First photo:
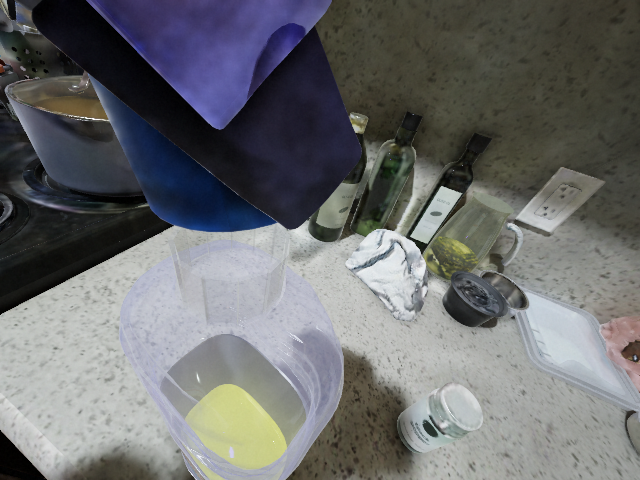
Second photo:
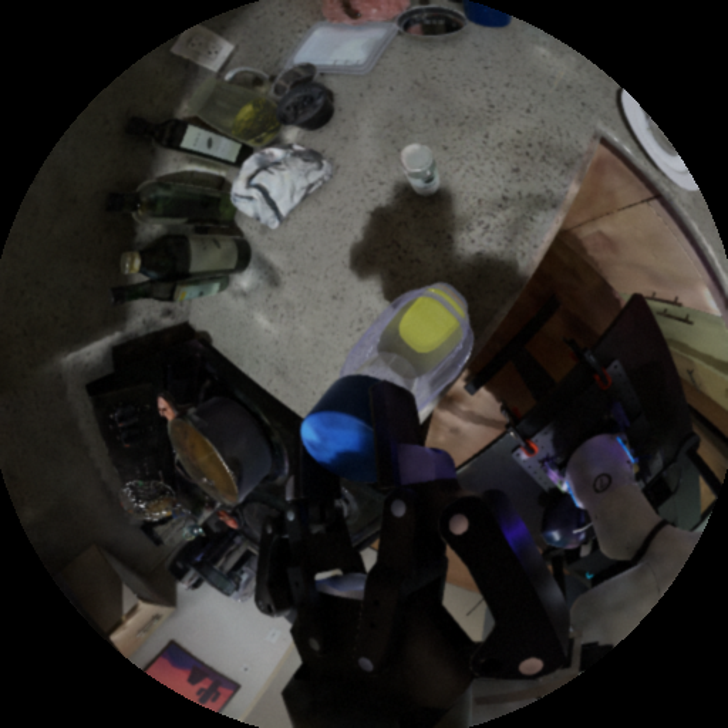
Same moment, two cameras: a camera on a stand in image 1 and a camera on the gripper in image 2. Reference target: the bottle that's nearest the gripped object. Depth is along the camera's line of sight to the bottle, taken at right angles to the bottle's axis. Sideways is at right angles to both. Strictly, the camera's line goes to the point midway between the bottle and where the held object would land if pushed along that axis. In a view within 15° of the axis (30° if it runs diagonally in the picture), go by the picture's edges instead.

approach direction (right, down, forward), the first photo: [-0.22, 0.76, 0.62]
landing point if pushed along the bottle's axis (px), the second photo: (379, 394)
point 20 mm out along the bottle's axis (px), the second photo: (364, 415)
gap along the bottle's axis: 19 mm

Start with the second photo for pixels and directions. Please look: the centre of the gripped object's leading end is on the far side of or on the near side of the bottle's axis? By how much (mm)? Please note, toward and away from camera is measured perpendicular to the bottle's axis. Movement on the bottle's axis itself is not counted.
near side, 2 mm

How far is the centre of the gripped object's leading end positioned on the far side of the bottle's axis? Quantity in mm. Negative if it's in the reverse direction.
-2
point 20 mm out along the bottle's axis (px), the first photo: (235, 180)
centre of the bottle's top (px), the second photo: (377, 396)
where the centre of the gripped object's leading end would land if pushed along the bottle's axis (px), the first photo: (240, 241)
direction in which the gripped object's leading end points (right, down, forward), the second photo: [0.35, -0.49, 0.80]
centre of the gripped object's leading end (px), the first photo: (241, 187)
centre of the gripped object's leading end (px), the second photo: (368, 411)

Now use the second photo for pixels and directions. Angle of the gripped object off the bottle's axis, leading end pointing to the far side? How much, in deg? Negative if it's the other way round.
-10
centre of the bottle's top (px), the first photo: (234, 237)
